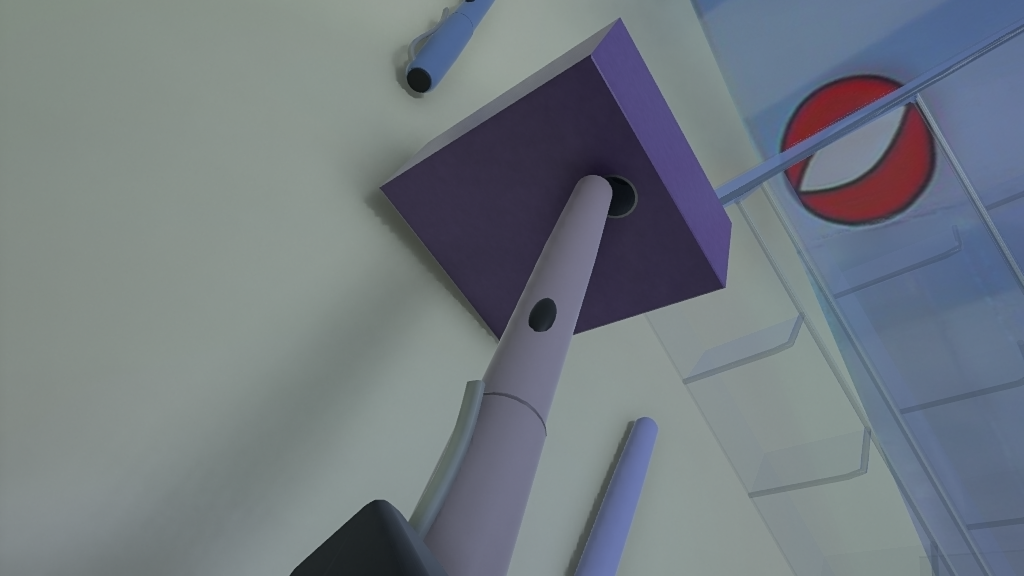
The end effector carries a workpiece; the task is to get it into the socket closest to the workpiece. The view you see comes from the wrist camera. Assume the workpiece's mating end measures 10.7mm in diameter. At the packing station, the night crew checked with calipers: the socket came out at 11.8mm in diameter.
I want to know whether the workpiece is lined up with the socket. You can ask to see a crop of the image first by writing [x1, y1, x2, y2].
[520, 110, 680, 270]
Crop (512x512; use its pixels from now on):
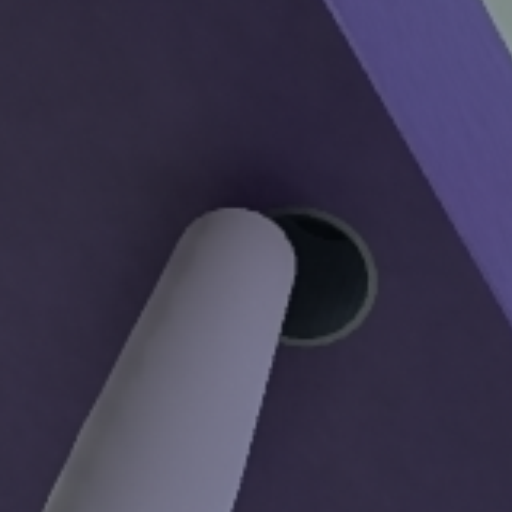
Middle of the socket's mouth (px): [298, 277]
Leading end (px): [238, 254]
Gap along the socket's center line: 3 mm
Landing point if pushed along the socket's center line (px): [246, 237]
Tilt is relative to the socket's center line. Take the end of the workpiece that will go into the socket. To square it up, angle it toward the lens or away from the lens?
Toward the lens
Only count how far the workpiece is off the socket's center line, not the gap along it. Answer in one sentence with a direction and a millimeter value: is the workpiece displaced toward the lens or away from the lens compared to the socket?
It is displaced 2 mm toward the lens.
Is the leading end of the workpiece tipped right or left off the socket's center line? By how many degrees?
2° left
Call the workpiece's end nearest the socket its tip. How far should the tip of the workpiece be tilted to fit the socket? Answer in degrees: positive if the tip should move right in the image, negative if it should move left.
+2°
